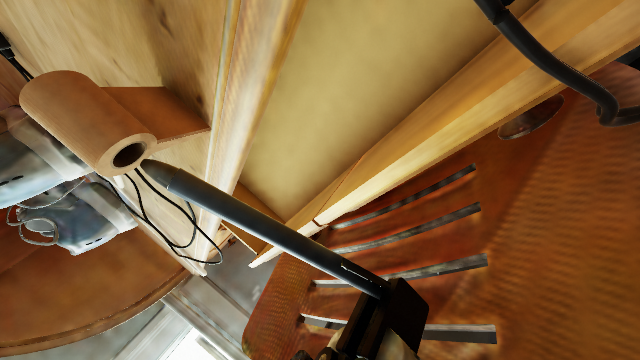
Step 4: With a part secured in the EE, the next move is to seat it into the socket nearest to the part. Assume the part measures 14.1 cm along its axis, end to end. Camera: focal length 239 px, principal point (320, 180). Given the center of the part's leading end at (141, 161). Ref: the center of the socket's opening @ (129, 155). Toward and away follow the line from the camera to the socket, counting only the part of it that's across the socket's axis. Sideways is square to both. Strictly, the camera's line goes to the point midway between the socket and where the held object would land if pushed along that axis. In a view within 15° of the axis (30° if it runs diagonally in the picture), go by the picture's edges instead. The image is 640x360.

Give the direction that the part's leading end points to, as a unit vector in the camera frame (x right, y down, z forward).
[-0.81, -0.52, -0.26]
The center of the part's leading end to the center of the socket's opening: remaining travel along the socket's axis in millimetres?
2.5 mm
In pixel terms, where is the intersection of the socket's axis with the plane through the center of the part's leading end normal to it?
(135, 160)
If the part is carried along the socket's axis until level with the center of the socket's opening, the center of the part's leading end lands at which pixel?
(136, 157)
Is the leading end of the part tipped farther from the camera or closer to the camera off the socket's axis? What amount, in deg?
closer, 7°
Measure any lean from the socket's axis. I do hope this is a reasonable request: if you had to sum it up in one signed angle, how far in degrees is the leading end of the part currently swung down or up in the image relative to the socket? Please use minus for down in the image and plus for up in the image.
-14°
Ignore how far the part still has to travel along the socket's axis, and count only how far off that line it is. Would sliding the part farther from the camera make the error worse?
Yes
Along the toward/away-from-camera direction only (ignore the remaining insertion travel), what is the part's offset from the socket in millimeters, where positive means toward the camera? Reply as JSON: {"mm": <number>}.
{"mm": -3.9}
